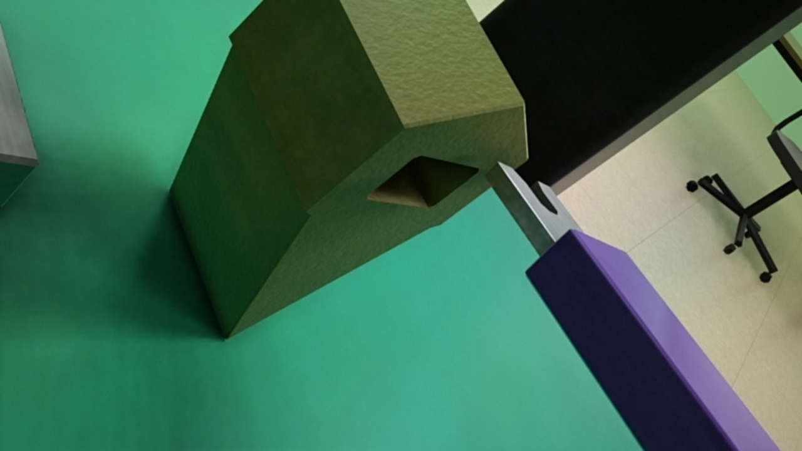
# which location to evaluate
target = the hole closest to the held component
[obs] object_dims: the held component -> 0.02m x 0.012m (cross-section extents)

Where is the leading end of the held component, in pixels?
(517, 181)
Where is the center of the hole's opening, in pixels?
(424, 183)
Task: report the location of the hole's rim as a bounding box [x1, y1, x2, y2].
[363, 154, 482, 208]
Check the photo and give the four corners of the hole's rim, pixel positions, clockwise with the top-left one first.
(363, 199), (417, 154), (482, 169), (431, 208)
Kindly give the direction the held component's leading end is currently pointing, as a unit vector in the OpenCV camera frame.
[-0.41, -0.70, 0.59]
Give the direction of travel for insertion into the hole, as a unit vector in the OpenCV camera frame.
[-0.41, -0.84, 0.36]
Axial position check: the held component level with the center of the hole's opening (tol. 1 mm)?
No
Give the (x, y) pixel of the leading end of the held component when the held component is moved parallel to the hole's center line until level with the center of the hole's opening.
(503, 156)
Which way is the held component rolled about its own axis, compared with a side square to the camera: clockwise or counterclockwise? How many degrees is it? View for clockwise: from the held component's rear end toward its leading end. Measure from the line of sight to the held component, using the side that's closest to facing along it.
Counterclockwise, 17 deg
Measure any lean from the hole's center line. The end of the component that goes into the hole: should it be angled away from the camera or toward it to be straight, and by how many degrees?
Toward the camera, 15°
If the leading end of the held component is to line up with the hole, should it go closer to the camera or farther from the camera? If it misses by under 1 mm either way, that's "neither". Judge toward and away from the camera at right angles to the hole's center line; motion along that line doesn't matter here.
Closer
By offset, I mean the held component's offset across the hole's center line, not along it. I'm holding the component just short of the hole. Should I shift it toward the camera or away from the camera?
I should shift it toward the camera.
